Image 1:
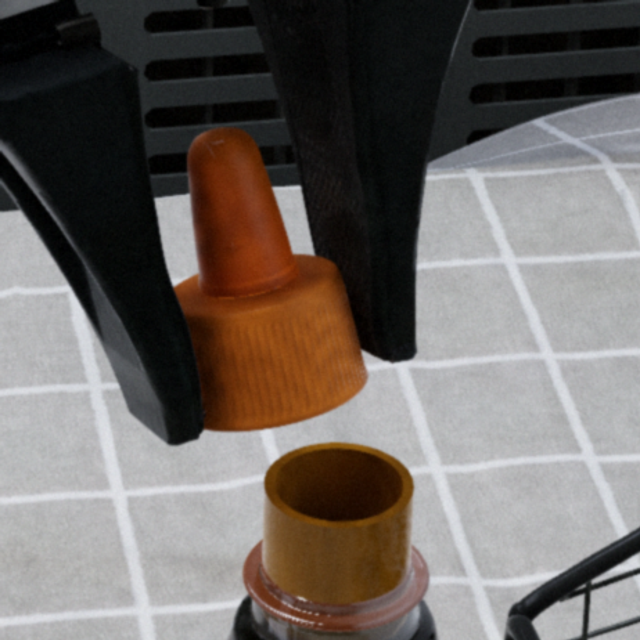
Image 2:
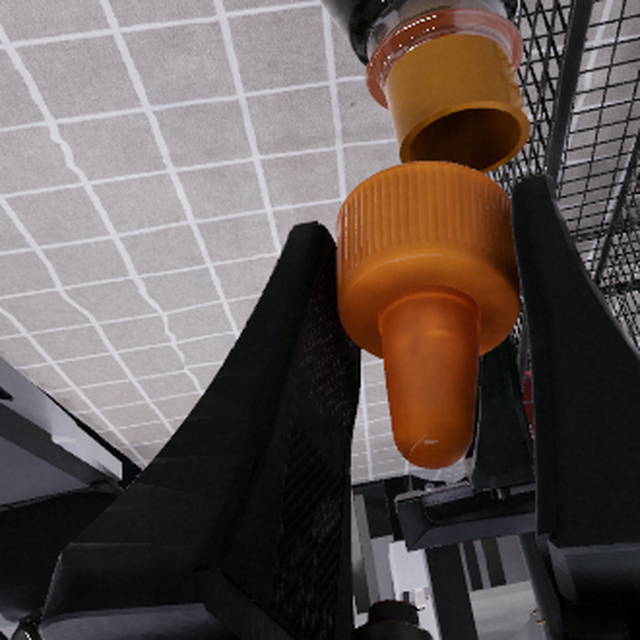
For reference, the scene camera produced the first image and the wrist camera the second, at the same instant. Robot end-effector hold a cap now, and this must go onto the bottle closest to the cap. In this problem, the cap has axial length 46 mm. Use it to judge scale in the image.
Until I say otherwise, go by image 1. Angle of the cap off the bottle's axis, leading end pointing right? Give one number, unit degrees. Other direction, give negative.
12
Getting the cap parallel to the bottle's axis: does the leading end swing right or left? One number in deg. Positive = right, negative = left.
-12
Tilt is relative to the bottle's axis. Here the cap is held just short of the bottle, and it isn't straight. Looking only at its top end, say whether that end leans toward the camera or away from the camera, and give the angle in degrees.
Away from the camera, 13°
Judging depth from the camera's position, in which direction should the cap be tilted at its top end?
Toward the camera's position
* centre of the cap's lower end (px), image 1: (274, 395)
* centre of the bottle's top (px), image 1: (339, 484)
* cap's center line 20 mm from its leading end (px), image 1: (250, 281)
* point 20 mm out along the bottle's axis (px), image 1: (342, 384)
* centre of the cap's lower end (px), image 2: (426, 227)
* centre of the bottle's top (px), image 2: (465, 143)
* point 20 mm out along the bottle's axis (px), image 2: (490, 235)
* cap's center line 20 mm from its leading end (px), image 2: (430, 316)
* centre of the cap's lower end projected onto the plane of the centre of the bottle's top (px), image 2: (407, 147)
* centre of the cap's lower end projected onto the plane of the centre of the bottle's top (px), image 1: (272, 483)
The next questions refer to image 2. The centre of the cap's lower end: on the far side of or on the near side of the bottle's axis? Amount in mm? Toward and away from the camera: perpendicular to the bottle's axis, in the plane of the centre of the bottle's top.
3.8 mm to the near side
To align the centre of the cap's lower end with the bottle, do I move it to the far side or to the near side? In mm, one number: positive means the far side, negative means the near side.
3.8
